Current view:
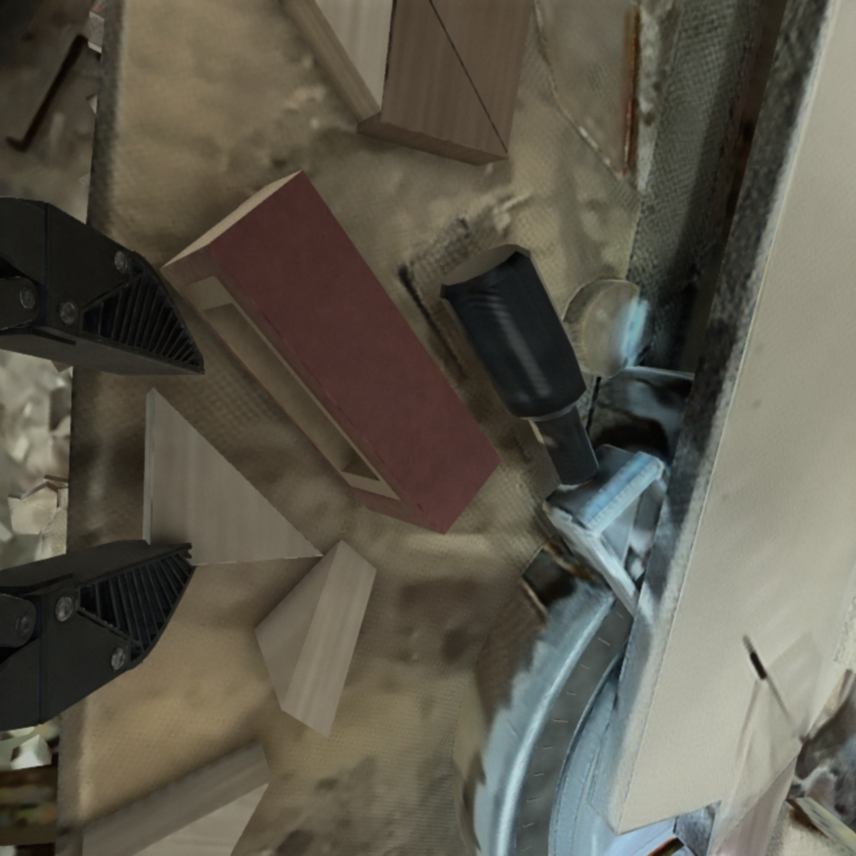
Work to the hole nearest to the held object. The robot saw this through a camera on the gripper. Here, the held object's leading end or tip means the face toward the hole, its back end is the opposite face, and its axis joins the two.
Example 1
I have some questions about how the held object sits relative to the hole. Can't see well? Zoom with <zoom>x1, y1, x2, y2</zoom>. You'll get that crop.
<zoom>70, 120, 540, 590</zoom>
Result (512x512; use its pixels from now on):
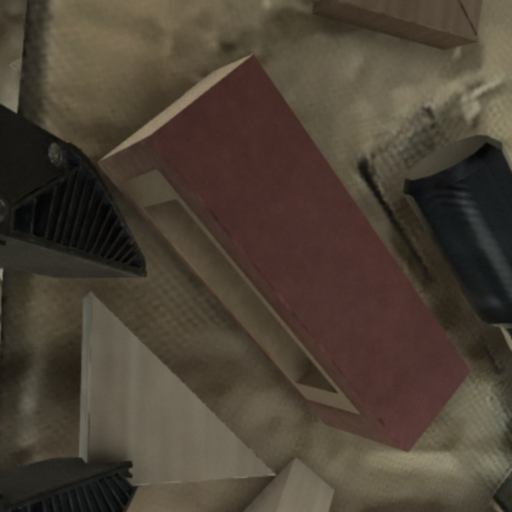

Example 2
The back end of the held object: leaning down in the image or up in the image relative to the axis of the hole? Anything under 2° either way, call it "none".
none

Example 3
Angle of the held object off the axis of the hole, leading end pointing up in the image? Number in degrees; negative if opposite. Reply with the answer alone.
-1

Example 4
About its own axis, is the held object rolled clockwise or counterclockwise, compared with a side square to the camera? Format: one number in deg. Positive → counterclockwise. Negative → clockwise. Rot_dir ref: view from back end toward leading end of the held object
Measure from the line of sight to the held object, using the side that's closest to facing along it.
-9

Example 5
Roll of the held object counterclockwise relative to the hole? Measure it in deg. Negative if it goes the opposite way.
10

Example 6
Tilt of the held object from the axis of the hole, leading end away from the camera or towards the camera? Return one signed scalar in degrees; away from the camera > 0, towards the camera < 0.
-1

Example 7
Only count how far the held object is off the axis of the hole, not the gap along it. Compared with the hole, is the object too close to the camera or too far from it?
Too far
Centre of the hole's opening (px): [244, 303]
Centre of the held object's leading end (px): [180, 387]
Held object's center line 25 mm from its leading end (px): [112, 453]
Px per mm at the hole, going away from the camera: 1.0
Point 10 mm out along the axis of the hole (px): [220, 326]
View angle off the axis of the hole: 73°
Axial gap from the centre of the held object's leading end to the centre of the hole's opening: 29.8 mm
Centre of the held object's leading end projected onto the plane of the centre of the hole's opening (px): [251, 315]
